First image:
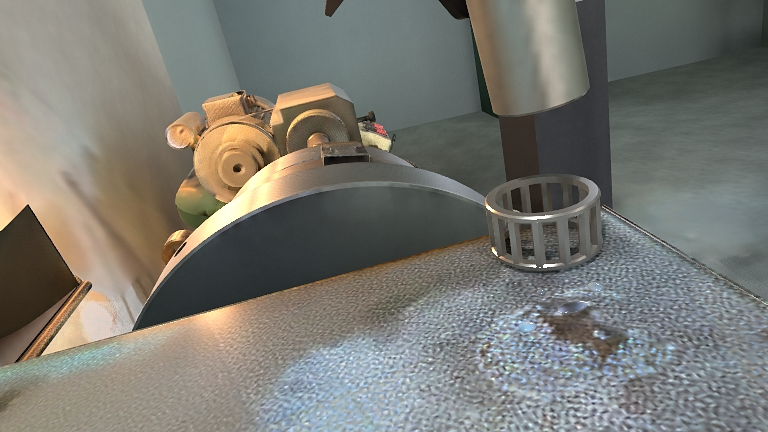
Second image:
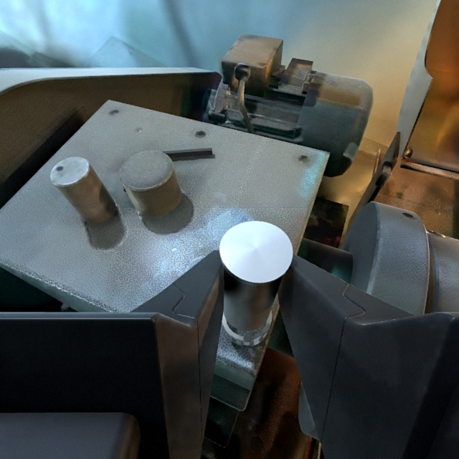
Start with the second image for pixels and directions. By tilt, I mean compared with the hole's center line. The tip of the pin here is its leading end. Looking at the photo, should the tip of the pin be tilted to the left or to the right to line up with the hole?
To the right.
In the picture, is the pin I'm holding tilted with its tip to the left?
Yes
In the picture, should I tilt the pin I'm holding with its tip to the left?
No
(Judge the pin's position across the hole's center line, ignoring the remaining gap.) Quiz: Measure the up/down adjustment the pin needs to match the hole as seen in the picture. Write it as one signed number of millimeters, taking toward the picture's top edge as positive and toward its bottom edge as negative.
+2.6 mm
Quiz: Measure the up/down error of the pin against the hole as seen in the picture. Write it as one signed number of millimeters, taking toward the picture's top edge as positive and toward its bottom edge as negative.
-2.6 mm
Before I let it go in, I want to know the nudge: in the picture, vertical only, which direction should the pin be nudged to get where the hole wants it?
Up
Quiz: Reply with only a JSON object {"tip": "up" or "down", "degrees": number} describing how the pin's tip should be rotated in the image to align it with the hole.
{"tip": "up", "degrees": 5}
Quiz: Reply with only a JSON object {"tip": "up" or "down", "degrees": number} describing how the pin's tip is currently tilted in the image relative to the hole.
{"tip": "down", "degrees": 5}
